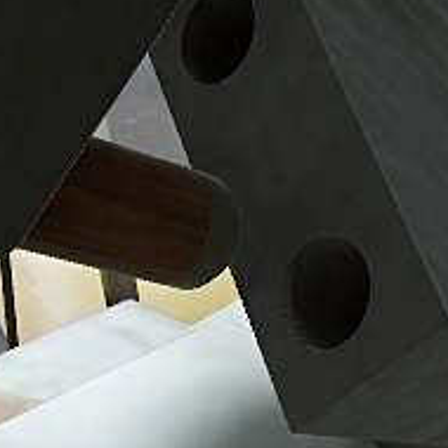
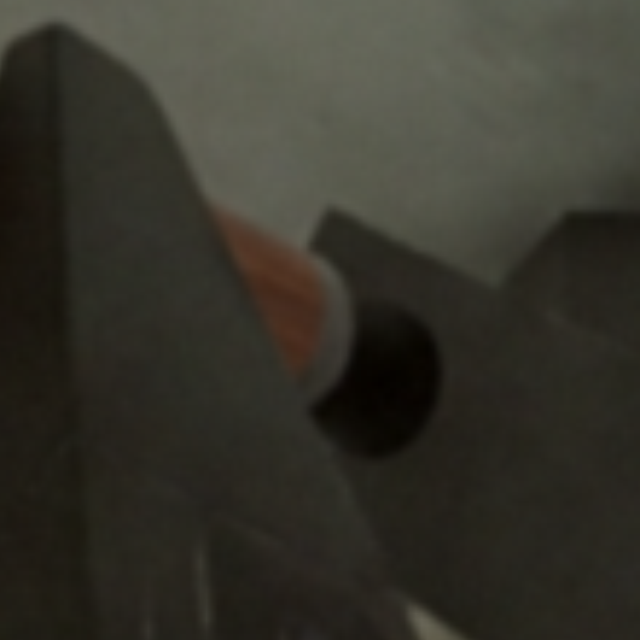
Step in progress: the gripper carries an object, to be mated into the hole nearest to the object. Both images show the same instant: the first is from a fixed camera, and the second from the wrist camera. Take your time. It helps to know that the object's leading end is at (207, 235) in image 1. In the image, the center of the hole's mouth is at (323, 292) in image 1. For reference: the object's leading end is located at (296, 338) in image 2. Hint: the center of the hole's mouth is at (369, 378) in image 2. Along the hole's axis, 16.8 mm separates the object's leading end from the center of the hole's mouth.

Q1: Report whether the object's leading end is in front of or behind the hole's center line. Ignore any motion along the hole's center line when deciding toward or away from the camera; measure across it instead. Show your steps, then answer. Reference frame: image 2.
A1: Image 2: leading end at (296, 338), hole at (369, 378)
Image 1: leading end at (207, 235), hole at (323, 292)
Let g be the gap along the axis, d the offset away from image 2's camera, and s the offset downward in image 2
s ≈ 0.2 mm
In image 2 it looks 5.8 mm out along the axis: 0.55 g + 0.83 d = 5.8
In image 1 it looks 12.8 mm out along the axis: 0.65 g - 0.5 d - 0.57 s = 12.8
Solving: g = 16.7 mm, d = -4.1 mm
=> in front
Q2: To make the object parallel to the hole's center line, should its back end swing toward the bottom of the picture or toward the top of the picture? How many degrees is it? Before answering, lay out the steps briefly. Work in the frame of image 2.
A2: Leading end at (296, 338)
10 mm back along its center line: (220, 300)
If it were straight, that would be at (222, 294)
The difference has a component of 6.2 px toward the bottom of the picture
At about 14.3 px/mm, that's 6.2 / 14.3 = 0.4 mm
Its back end leans asin(0.4 / 10) = 2° that way, so its leading end points toward the top of the picture
=> up, 2°
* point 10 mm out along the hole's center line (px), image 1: (263, 280)
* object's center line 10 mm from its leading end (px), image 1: (137, 215)
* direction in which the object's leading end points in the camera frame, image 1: [0.67, 0.17, 0.72]
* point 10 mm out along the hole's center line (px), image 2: (304, 339)
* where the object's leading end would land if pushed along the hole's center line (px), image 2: (408, 405)
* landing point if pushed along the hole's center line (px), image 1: (312, 260)
